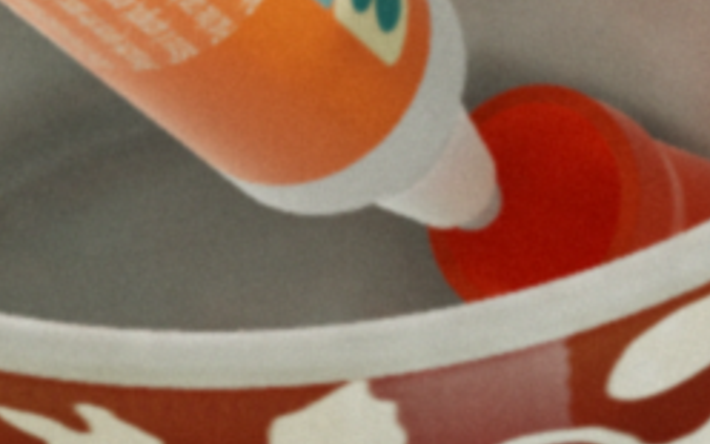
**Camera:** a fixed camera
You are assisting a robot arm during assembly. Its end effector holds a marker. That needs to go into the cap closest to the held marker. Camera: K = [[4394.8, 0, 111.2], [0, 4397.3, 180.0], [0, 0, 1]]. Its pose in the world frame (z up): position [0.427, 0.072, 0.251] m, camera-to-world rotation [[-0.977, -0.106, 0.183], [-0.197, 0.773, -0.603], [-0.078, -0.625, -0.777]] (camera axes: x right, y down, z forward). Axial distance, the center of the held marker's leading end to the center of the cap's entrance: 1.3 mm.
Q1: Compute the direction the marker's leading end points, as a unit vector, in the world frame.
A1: [-0.28, -0.36, -0.89]
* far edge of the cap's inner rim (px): x=447, y=180
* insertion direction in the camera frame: [0.57, 0.14, 0.81]
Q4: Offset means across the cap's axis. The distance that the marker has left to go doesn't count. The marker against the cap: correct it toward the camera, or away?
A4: toward the camera
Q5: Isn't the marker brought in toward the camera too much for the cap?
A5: No
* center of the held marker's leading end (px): x=478, y=206
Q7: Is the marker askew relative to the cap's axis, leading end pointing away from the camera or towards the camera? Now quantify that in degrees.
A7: 6.2° away
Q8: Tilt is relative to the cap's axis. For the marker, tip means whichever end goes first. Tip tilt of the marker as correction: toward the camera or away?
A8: As correction, the tip should be tilted 6.2° toward the camera.
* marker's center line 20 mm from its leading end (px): x=362, y=106
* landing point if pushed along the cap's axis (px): x=488, y=209
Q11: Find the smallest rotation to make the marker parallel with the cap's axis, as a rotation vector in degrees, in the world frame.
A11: [-9, 9, -1]
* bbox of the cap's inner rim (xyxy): [443, 104, 620, 303]
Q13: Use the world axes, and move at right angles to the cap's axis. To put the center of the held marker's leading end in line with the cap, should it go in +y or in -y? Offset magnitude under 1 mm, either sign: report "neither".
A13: neither
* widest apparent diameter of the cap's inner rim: 202 px
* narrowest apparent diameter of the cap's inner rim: 175 px
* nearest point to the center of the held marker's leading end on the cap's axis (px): x=521, y=200
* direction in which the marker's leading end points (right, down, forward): [0.42, 0.30, 0.86]
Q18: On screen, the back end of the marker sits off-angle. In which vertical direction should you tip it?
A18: Down
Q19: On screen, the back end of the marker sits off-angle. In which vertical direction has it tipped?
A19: Up
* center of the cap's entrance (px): x=530, y=203
